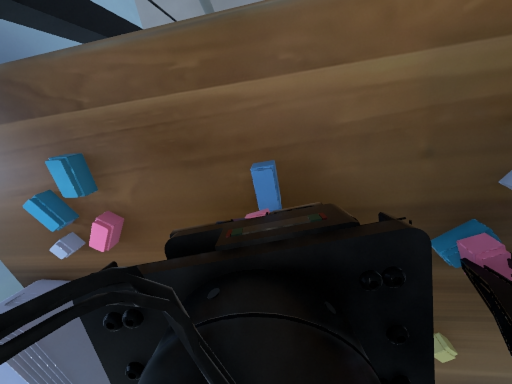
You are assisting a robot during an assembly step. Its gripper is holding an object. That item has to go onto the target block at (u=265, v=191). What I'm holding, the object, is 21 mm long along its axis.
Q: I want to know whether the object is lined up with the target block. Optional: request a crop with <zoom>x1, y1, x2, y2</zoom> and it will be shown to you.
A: <zoom>200, 130, 340, 270</zoom>
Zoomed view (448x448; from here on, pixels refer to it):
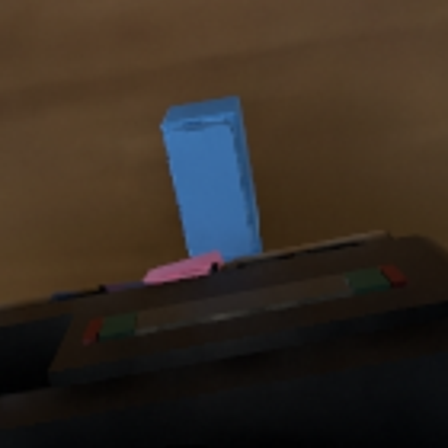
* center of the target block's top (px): (210, 196)
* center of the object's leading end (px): (194, 296)
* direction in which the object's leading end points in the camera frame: [0.06, -0.05, 1.00]
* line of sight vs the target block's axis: 24°
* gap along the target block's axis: 9.5 mm
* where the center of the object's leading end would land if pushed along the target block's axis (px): (197, 277)
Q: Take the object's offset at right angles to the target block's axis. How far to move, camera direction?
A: 24.9 mm toward the camera.
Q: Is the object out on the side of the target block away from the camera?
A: Yes
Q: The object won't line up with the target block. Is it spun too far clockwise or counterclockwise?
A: It's spun 8° too far counterclockwise.
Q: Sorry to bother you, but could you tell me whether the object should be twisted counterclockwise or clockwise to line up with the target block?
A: Clockwise
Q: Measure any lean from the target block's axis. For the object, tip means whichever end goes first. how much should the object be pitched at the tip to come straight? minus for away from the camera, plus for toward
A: +22°
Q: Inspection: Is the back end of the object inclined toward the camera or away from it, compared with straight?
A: The back end is inclined 22° toward the camera.
